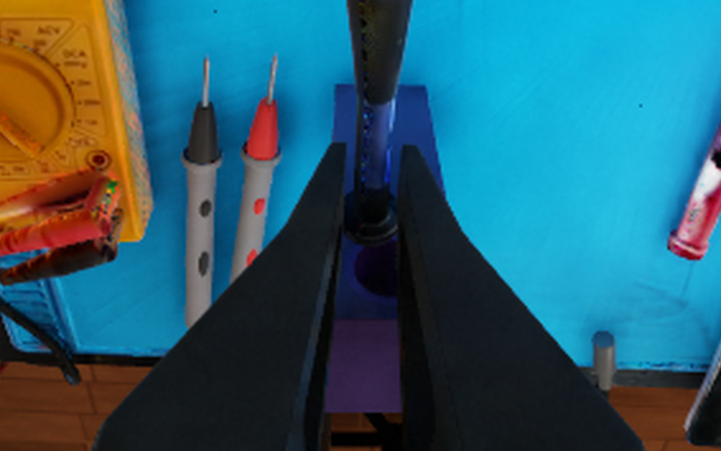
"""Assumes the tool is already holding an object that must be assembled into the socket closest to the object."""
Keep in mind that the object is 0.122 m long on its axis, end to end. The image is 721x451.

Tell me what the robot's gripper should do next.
Tilt the object's back end 11° away from the camera, pivoting on its leading end. Move the object 5 mm right and 2 mm towards the camera. Then guide it straight in.
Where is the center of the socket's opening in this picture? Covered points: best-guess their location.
(390, 267)
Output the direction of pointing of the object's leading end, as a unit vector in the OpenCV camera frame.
[-0.03, 0.76, 0.65]
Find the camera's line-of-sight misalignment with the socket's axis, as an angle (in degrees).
44°
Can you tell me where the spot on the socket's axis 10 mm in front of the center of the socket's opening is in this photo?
(392, 233)
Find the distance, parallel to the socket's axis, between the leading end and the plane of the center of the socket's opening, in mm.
11 mm
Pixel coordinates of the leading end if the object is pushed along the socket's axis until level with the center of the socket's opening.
(368, 260)
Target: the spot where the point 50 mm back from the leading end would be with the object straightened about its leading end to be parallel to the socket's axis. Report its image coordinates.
(377, 12)
